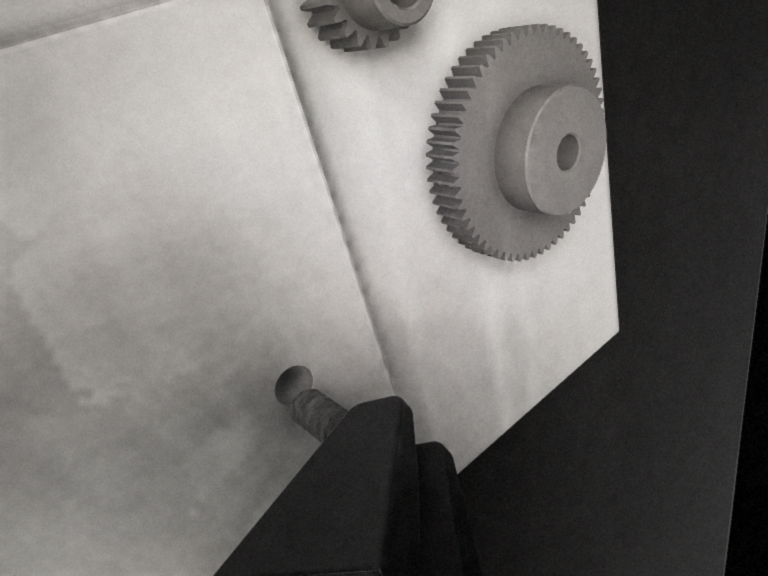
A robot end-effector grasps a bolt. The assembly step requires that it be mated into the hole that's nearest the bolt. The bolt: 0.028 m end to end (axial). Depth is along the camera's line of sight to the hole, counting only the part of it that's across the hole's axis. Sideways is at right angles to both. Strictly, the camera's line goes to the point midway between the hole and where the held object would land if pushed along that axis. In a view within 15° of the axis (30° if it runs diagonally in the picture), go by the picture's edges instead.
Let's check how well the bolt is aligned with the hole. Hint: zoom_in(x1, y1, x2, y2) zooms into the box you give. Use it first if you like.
zoom_in(250, 320, 380, 450)
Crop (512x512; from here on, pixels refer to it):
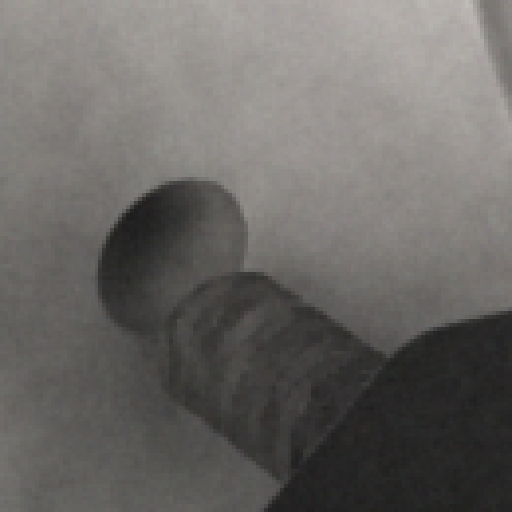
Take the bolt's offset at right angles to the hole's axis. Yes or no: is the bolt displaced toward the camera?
No
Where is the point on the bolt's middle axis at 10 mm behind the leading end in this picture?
(325, 413)
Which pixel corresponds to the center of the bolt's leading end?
(222, 337)
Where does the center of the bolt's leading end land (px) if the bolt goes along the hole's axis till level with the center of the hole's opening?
(192, 312)
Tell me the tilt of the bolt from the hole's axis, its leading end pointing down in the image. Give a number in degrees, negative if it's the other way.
3
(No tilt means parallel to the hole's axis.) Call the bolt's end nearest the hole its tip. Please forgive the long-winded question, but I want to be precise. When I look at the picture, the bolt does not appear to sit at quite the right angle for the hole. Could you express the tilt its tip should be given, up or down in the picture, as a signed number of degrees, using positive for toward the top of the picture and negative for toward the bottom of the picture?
+3°
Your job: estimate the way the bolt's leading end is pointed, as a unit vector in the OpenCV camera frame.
[-0.63, -0.23, 0.74]
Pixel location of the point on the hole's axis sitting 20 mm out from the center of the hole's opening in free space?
(374, 421)
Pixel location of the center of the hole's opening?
(176, 259)
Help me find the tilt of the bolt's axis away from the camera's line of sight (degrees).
41 degrees
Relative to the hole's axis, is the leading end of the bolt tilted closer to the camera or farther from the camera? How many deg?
Closer, 1 degree
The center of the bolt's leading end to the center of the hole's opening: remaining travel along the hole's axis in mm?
3.3 mm
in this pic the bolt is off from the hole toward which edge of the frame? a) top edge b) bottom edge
b
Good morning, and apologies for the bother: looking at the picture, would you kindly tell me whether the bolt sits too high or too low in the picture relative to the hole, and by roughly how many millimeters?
Too low, by 1.6 mm
